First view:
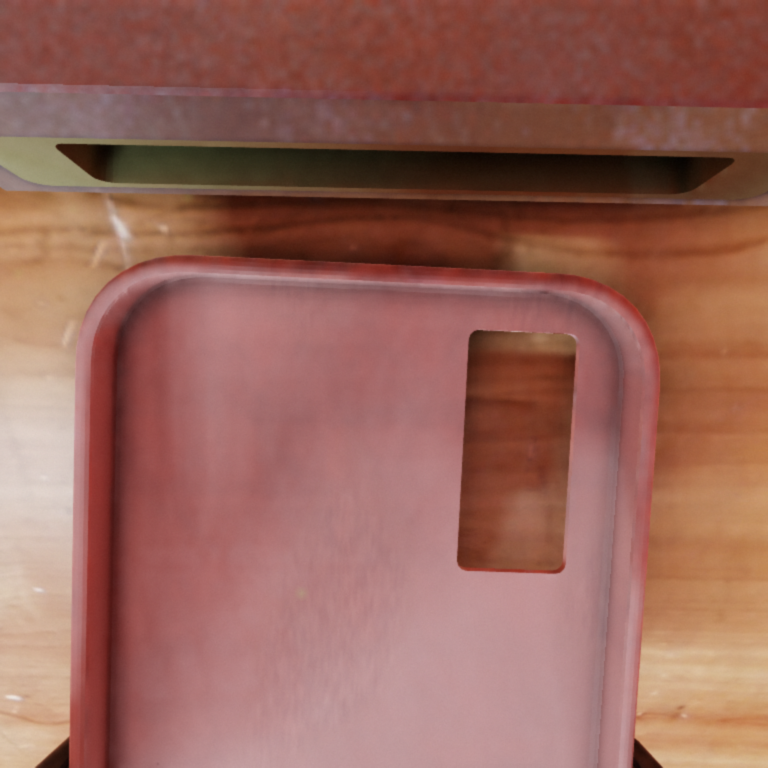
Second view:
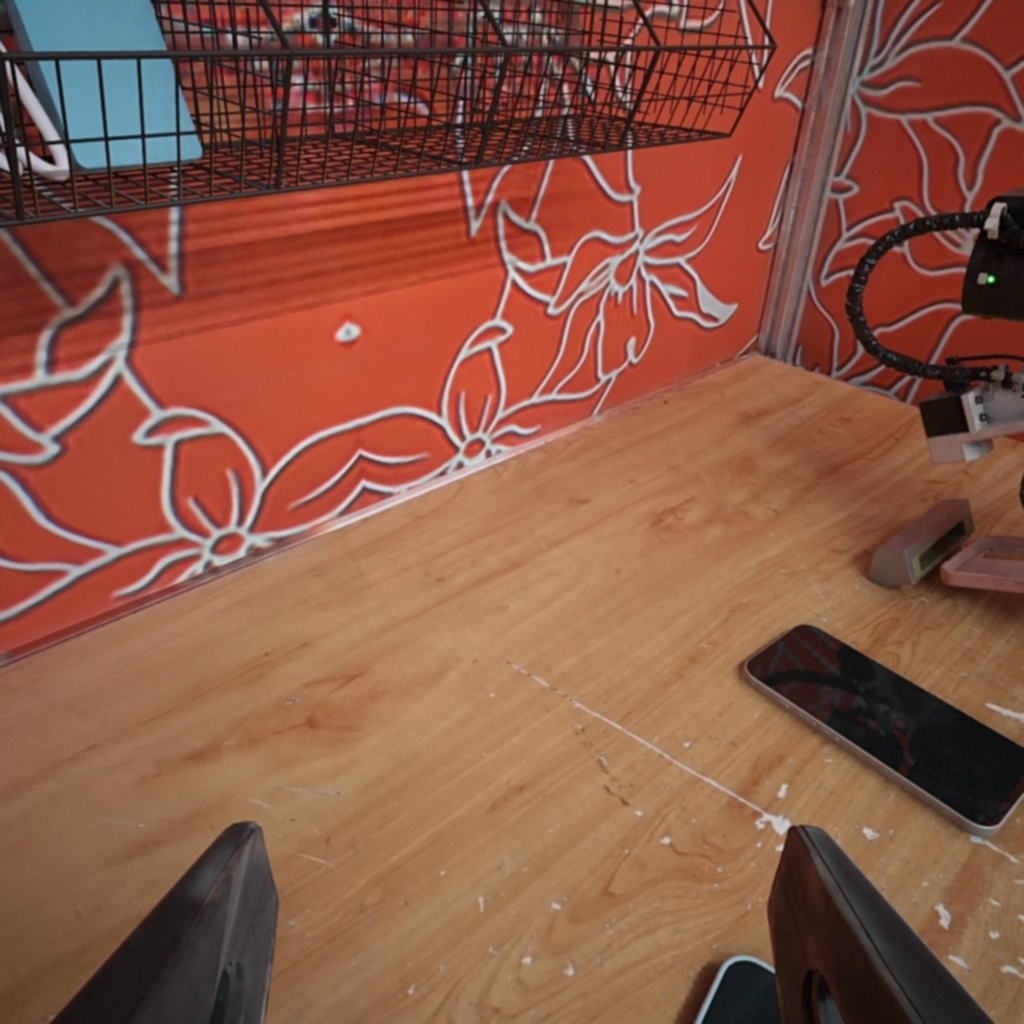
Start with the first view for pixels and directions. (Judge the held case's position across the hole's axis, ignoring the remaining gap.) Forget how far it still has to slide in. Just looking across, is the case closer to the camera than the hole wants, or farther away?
farther away
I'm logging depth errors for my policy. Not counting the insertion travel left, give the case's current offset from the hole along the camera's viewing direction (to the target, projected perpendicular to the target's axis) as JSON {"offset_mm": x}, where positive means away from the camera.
{"offset_mm": 9.6}
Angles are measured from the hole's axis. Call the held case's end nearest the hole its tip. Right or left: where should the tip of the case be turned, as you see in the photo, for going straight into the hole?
left
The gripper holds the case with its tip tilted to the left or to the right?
The tip is tilted to the right.
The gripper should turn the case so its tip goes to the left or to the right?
So the tip goes to the left.
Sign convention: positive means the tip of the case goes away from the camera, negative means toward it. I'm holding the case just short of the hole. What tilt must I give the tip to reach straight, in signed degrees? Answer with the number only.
5
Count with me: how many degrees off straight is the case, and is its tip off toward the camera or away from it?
5 degrees, toward the camera.
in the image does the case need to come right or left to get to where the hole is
right
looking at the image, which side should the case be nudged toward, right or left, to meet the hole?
right
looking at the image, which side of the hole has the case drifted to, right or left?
left
